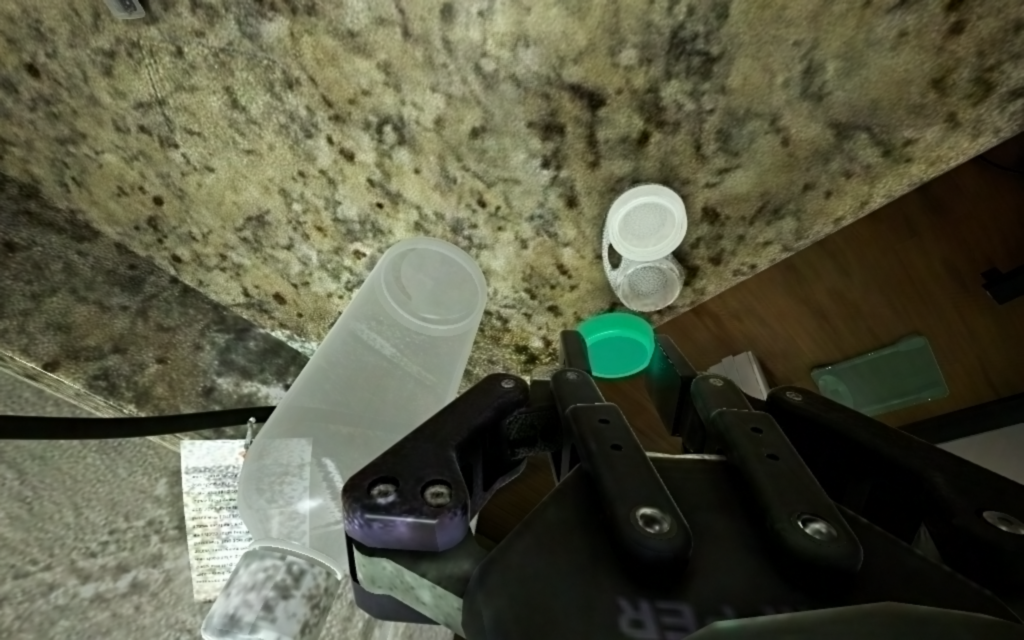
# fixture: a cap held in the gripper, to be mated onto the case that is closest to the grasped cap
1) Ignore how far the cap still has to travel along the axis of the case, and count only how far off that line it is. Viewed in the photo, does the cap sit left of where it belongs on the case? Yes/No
Yes
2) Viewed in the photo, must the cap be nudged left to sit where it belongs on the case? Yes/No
No
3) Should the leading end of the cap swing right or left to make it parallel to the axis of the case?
right
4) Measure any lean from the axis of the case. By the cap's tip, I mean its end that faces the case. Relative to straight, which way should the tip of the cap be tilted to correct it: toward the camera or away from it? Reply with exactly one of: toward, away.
away
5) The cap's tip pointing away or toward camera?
toward
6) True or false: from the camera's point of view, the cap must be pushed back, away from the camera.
True
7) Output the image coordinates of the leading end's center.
(612,339)
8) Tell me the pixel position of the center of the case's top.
(648,288)
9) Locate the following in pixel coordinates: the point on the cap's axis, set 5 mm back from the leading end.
(613,349)
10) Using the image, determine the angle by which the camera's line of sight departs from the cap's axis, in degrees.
51 degrees
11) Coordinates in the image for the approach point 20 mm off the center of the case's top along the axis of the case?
(653,317)
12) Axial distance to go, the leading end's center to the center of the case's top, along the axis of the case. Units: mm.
37.1 mm
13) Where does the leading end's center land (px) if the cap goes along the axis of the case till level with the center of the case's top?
(609,282)
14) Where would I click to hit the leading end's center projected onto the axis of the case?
(657,346)
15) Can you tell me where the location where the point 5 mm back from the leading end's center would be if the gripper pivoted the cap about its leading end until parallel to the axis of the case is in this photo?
(612,348)
